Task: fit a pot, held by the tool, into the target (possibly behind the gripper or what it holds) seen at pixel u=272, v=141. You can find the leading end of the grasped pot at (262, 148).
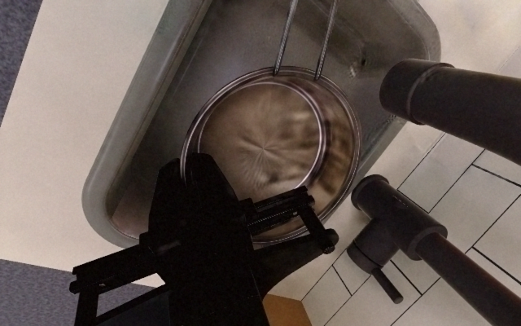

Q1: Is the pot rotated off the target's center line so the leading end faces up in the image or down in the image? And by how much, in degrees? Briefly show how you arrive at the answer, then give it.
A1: Leading end at (262, 148)
30 mm back along its center line: (280, 168)
If it were straight, that would be at (278, 171)
The difference has a component of 3.0 px up in the image
At about 1.69 px/mm, that's 3.0 / 1.69 = 1.8 mm
Its back end leans asin(1.8 / 30) = 3° that way, so its leading end points down in the image
So: 3° down
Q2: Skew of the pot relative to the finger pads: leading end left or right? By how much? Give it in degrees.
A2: 1° left
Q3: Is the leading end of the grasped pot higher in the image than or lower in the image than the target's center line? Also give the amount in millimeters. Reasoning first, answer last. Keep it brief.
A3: Leading end at (262, 148), target at (272, 141)
Gap along the axis ≈ 17.5 mm
Pushed straight in, it lands at (255, 138)
Its miss has a component of 4.9 px up in the image
Scale that way ≈ 1.36 px/mm
Offset = 4.9 / 1.36 = 3.6 mm
So: 3.6 mm higher
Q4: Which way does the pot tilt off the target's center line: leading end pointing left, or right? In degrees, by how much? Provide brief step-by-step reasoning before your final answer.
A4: Leading end at (262, 148)
30 mm back along its center line: (280, 168)
If it were straight, that would be at (278, 171)
The difference has a component of 2.6 px right
At about 1.85 px/mm, that's 2.6 / 1.85 = 1.4 mm
Its back end leans asin(1.4 / 30) = 3° that way, so its leading end points left
So: 3° left
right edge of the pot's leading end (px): (323, 140)
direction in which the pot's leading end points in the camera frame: [-0.31, -0.39, 0.87]
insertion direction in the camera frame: [-0.26, -0.45, 0.86]
